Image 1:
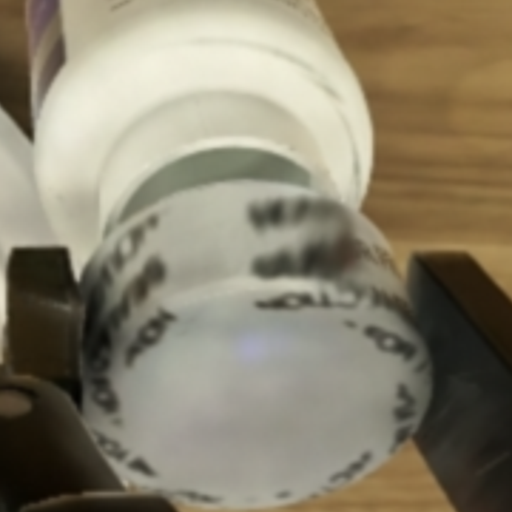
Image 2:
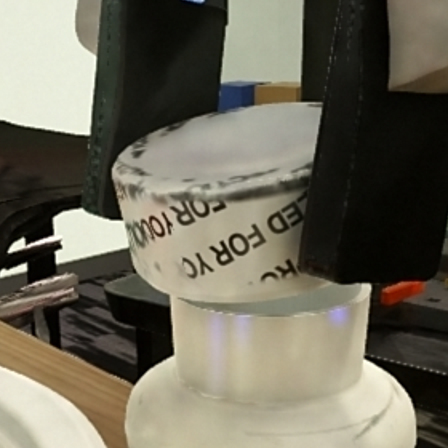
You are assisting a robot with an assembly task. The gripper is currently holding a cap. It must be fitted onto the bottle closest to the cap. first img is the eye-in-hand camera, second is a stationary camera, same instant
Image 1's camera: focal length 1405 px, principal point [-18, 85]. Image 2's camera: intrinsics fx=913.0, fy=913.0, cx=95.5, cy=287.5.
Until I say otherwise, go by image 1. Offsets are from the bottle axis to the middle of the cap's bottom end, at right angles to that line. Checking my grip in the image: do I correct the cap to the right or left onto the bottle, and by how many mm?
Right, 0.6 mm
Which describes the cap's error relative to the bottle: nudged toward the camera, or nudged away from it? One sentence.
It's nudged away from the camera.
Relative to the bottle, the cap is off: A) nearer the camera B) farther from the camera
B
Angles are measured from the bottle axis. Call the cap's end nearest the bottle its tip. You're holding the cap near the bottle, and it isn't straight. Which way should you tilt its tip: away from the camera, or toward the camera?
away
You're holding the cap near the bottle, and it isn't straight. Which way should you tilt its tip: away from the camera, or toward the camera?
away
